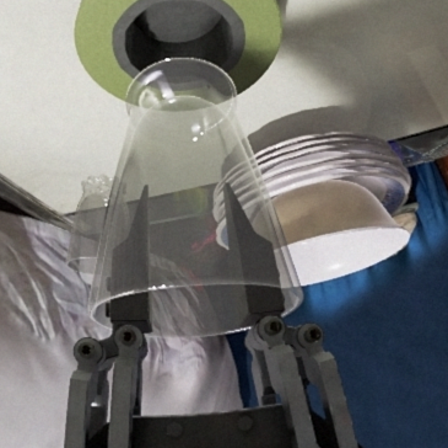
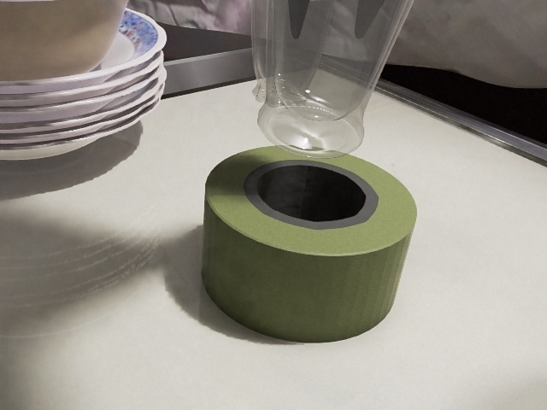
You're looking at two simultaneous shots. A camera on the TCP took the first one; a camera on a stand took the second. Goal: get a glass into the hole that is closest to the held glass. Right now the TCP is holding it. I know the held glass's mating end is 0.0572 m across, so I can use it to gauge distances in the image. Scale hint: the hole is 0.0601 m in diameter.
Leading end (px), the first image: [181, 100]
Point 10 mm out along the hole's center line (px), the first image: [179, 56]
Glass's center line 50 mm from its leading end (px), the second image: [328, 41]
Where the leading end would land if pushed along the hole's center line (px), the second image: [302, 181]
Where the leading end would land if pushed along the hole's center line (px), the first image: [179, 60]

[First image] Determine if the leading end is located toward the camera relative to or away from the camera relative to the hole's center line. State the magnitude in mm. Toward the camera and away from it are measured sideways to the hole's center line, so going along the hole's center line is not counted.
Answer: Away, 11 mm
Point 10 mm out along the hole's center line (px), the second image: [313, 175]
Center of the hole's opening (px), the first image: [178, 44]

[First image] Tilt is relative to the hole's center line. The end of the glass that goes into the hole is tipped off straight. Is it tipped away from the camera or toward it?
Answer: away

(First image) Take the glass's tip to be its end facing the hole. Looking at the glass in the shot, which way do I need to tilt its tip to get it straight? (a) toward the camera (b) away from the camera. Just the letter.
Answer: a
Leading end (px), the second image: [310, 130]

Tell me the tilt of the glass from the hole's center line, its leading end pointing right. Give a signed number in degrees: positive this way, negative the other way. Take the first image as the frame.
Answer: -0.3
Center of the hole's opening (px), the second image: [311, 191]
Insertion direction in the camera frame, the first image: [-0.06, -0.82, 0.56]
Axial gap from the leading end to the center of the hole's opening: 31 mm
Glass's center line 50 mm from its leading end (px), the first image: [187, 180]

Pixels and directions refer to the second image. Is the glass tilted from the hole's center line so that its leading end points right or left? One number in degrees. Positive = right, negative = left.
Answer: -3.0

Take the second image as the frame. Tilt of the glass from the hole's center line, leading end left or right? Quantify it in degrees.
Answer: Left, 3.0 deg
